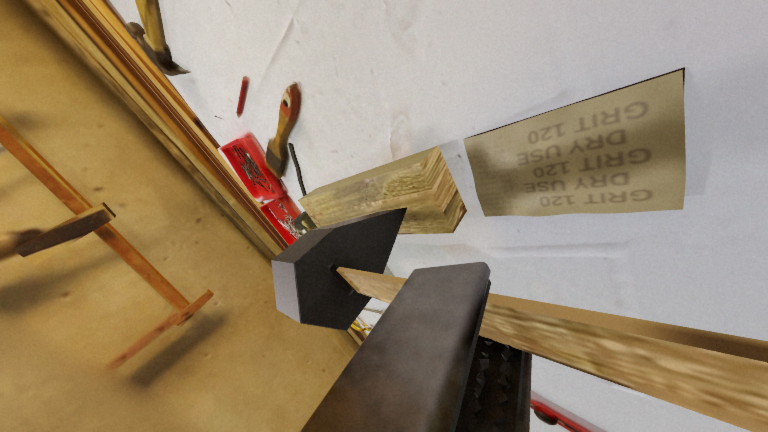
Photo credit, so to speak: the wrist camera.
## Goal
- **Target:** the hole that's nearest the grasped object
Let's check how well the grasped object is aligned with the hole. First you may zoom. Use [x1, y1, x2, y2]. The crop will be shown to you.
[300, 200, 440, 340]
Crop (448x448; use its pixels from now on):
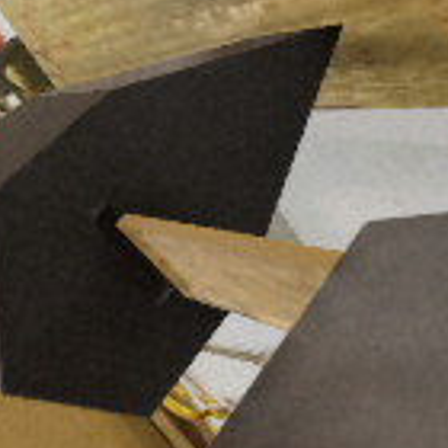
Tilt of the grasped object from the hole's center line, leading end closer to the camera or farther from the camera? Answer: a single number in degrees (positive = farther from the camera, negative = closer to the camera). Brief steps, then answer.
If it were straight, the grasped object would be seen about 36° from end-on
It's seen about 26° from end-on
Its back end leans 36 - 26 = 10° closer to the camera, so its leading end points farther from the camera
Final answer: 10
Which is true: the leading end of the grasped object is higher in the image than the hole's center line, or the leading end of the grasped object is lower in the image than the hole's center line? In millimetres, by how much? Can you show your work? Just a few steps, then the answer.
Leading end at (155, 255), hole at (132, 254)
Gap along the axis ≈ 6.1 mm
Pushed straight in, it lands at (139, 252)
Its miss has a component of 3.4 px up in the image
Scale that way ≈ 4.99 px/mm
Offset = 3.4 / 4.99 = 0.7 mm
Final answer: Higher, 0.7 mm
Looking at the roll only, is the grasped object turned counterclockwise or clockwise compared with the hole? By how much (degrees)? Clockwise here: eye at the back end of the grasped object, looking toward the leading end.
Counterclockwise, 6 degrees
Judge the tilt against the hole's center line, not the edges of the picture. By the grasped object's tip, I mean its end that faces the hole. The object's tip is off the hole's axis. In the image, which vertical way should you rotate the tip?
Down
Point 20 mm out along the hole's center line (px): (190, 266)
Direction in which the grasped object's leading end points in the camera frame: [-0.55, 0.12, 0.83]
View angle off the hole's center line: 34 degrees
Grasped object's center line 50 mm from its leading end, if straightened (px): (341, 292)
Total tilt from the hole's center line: 10 degrees
